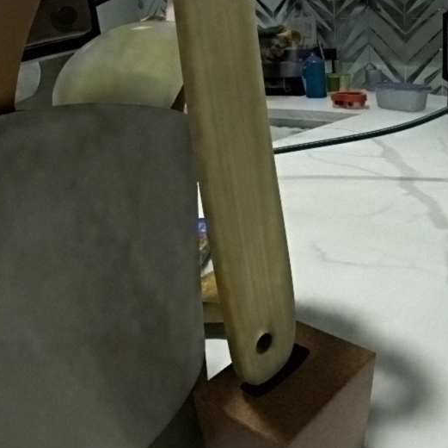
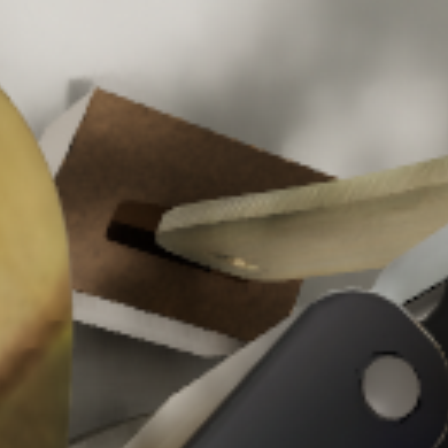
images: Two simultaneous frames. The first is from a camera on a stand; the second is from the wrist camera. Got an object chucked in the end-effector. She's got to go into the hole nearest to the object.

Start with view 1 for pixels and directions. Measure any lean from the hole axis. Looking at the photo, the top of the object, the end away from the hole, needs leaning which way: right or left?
right

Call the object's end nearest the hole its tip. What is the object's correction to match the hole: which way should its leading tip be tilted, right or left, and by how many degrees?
Left, 2 degrees

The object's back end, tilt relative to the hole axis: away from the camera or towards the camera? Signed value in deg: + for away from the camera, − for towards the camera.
-3

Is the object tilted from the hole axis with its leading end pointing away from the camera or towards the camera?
Away

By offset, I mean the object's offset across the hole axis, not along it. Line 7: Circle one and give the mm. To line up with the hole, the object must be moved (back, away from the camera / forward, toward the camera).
Back, away from the camera, 2 mm

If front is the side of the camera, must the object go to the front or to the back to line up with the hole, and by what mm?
To the back, 2 mm.

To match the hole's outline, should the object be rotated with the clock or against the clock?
against
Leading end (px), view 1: [269, 372]
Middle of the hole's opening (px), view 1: [278, 369]
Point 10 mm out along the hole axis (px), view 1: [277, 347]
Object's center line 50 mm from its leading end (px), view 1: [254, 250]
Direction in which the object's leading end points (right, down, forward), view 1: [0.09, 0.83, 0.54]
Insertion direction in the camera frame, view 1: [0.06, 0.87, 0.50]
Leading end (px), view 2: [200, 249]
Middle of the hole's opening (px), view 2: [187, 239]
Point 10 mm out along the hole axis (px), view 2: [200, 235]
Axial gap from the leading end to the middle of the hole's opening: 0 mm
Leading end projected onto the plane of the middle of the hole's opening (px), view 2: [200, 250]
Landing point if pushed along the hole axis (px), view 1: [269, 373]
